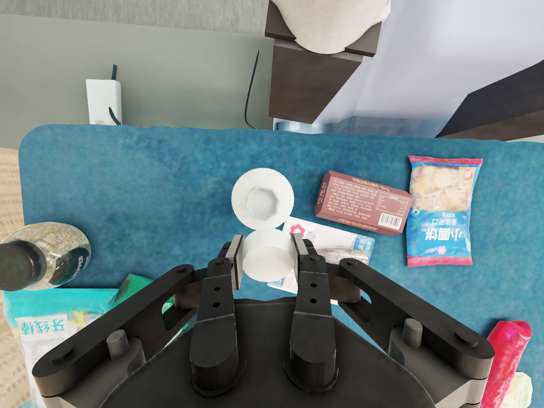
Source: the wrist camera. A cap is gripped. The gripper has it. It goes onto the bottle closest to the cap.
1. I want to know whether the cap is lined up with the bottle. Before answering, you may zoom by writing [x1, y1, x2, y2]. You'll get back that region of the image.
[170, 130, 330, 290]
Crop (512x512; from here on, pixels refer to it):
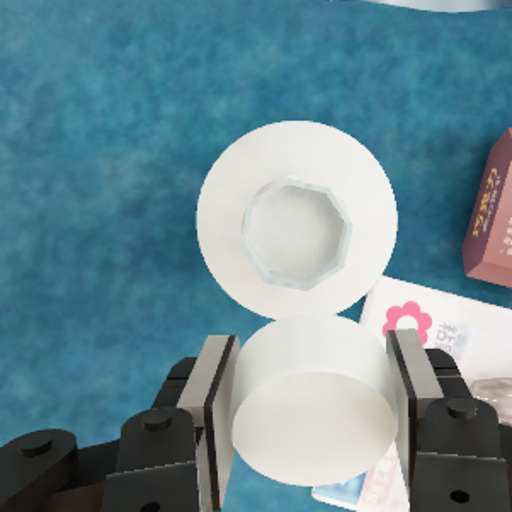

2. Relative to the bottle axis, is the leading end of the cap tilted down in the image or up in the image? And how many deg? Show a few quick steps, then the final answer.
Leading end at (312, 374)
10 mm back along its center line: (313, 406)
If it were straight, that would be at (313, 389)
The difference has a component of 18.9 px down in the image
At about 4.45 px/mm, that's 18.9 / 4.45 = 4.2 mm
Its rear end leans asin(4.2 / 10) = 25° that way, so its leading end points up in the image
So: 25 degrees up

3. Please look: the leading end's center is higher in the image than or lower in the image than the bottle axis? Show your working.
Leading end at (312, 374), bottle at (296, 235)
Gap along the axis ≈ 24.6 mm
Pushed straight on, it lands at (310, 346)
Its miss has a component of 110.3 px down in the image
Scale that way ≈ 3.68 px/mm
Offset = 110.3 / 3.68 = 30.0 mm
So: lower

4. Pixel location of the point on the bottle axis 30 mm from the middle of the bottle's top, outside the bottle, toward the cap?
(295, 249)

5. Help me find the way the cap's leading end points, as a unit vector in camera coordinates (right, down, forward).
[-0.04, -0.51, 0.86]

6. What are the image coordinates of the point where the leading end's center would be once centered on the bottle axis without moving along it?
(295, 246)
